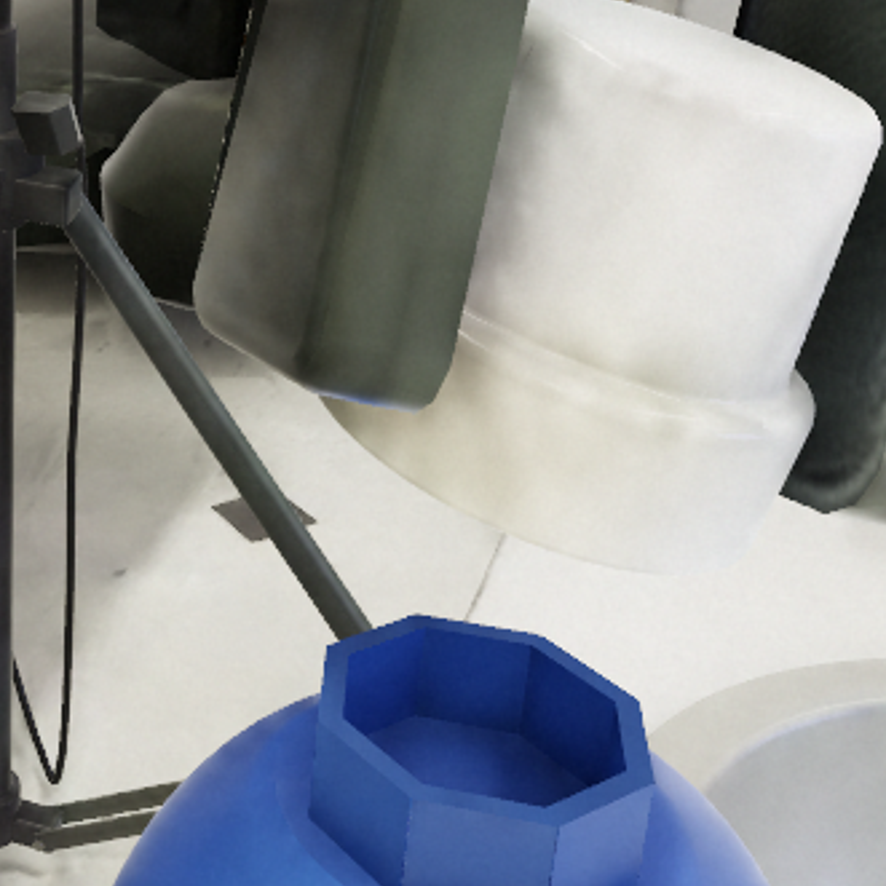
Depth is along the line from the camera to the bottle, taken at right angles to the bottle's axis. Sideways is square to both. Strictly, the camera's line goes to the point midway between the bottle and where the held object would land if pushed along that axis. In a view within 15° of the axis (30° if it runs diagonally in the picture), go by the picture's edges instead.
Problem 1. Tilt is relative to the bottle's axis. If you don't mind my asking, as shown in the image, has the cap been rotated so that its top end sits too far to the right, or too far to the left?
Its top end sits 13.7° too far to the right.
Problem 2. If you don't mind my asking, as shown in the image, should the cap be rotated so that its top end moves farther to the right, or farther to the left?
Its top end should move 13.7° farther to the left.
